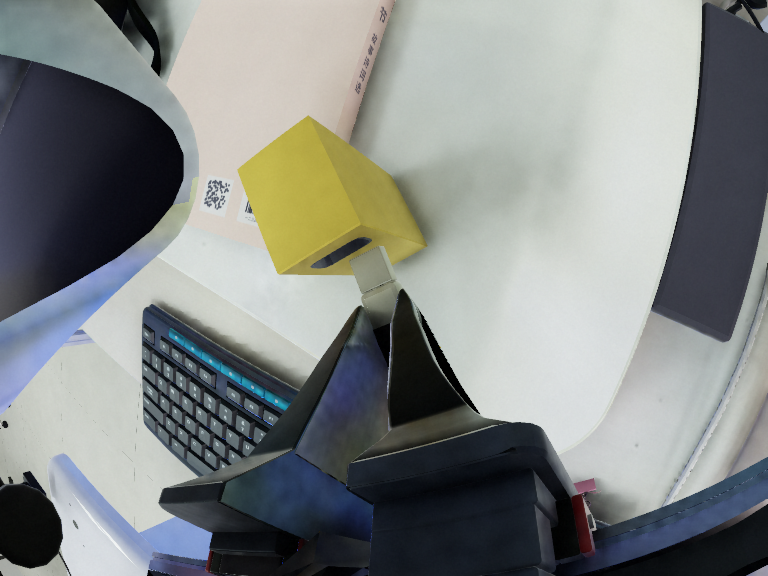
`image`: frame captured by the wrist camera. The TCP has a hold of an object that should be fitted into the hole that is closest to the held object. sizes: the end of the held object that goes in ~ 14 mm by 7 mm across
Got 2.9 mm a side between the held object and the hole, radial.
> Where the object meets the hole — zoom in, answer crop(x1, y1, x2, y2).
crop(280, 170, 440, 330)
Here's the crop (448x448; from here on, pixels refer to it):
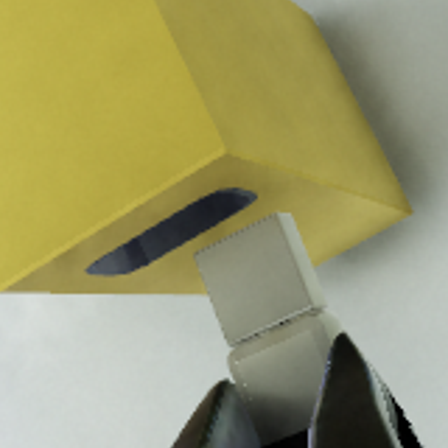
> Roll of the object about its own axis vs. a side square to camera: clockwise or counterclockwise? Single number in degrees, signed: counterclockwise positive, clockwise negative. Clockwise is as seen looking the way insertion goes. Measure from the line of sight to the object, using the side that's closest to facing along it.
23
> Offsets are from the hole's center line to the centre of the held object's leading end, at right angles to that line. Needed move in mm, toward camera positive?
-3.7 mm
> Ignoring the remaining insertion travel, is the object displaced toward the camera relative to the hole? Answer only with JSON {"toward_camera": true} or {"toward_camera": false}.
{"toward_camera": true}
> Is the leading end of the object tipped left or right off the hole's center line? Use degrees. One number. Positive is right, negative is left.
4
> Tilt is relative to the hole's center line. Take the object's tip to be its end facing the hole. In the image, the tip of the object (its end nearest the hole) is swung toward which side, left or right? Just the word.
right
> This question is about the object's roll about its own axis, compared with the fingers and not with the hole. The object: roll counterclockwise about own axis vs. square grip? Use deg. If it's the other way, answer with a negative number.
1
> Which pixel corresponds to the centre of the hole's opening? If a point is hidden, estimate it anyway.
(172, 233)
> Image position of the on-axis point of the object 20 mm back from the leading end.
(303, 392)
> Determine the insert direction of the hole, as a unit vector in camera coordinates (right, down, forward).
[-0.43, -0.89, 0.13]
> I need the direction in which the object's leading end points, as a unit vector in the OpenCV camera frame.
[-0.36, -0.92, 0.11]
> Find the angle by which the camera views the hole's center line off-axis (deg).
75°
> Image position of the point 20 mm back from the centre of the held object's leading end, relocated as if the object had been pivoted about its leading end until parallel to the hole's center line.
(314, 387)
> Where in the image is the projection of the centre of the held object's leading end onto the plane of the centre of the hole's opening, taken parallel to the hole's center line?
(225, 200)
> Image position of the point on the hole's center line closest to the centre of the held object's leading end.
(186, 266)
